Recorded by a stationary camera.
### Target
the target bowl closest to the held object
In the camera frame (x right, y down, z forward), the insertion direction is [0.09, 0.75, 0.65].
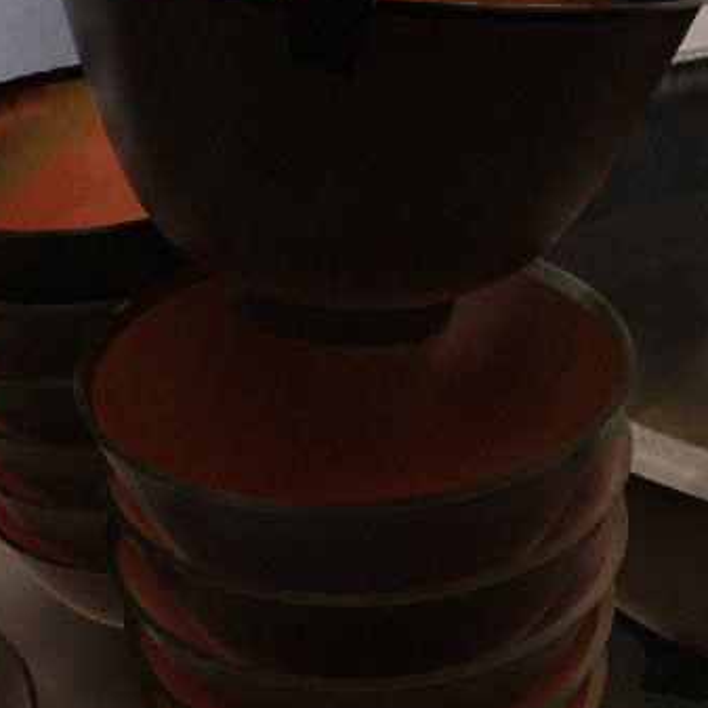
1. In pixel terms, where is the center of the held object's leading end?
(338, 306)
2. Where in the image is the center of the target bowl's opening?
(349, 348)
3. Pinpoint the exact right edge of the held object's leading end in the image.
(451, 314)
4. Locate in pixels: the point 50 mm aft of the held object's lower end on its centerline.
(361, 62)
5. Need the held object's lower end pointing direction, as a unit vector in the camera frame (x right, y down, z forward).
[-0.06, 0.84, 0.54]
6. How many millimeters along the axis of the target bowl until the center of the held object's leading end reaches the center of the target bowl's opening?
8 mm
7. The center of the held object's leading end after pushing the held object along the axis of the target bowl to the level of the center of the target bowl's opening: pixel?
(340, 337)
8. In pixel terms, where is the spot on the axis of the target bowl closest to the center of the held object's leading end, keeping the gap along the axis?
(347, 317)
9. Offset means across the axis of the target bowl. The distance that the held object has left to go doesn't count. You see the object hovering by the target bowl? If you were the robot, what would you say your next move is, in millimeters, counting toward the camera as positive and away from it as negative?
+5 mm
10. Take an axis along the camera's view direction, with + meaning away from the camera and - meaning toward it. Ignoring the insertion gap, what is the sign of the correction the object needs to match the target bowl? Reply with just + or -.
-
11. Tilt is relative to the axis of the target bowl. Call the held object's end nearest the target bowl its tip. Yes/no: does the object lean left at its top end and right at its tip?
no
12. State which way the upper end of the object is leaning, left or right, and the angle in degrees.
Right, 8 degrees
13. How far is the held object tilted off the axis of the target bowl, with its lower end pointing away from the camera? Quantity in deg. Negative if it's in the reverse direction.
-8
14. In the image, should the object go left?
No
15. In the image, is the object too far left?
Yes
